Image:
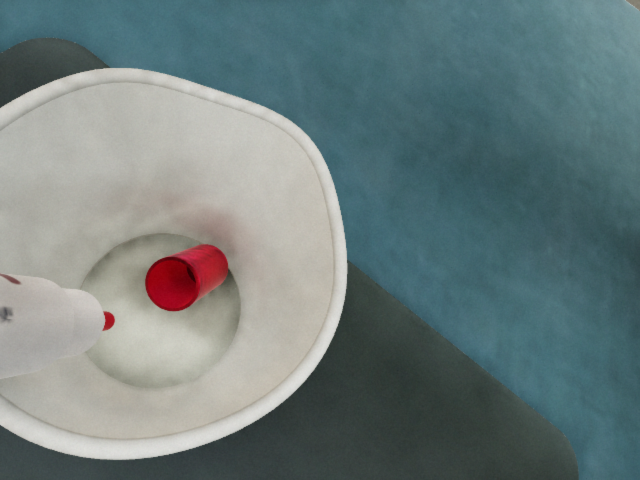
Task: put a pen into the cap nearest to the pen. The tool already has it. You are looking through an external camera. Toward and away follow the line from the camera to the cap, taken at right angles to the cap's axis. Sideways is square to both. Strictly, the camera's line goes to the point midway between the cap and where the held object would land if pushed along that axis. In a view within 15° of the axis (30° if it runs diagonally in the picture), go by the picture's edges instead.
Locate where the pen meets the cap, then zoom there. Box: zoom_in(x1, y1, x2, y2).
zoom_in(0, 210, 230, 440)
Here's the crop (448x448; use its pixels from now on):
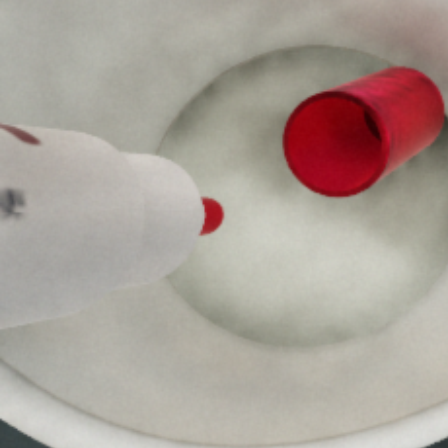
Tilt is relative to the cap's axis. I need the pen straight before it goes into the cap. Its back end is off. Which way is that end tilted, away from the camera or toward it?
Toward the camera.
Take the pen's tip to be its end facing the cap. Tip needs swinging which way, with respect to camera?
Toward the camera.
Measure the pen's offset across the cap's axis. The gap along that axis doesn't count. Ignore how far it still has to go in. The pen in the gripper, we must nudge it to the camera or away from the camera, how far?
To the camera, 2 mm.
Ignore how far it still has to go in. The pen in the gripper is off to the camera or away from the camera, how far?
Away from the camera, 2 mm.
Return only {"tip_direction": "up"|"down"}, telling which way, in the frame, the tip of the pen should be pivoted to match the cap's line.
{"tip_direction": "up"}
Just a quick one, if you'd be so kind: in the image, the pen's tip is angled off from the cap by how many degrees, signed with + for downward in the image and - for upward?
+13°
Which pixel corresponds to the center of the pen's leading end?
(211, 215)
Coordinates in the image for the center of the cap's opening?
(335, 145)
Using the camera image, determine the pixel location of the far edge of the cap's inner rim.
(294, 166)
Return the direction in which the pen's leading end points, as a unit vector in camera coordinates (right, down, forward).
[0.02, 0.17, 0.99]
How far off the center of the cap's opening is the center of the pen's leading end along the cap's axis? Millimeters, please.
29 mm
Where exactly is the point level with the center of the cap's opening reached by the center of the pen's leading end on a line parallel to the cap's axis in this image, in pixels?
(322, 156)
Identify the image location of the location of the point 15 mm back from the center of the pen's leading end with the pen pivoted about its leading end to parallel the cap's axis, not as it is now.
(120, 264)
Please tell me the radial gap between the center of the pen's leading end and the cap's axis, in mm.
3
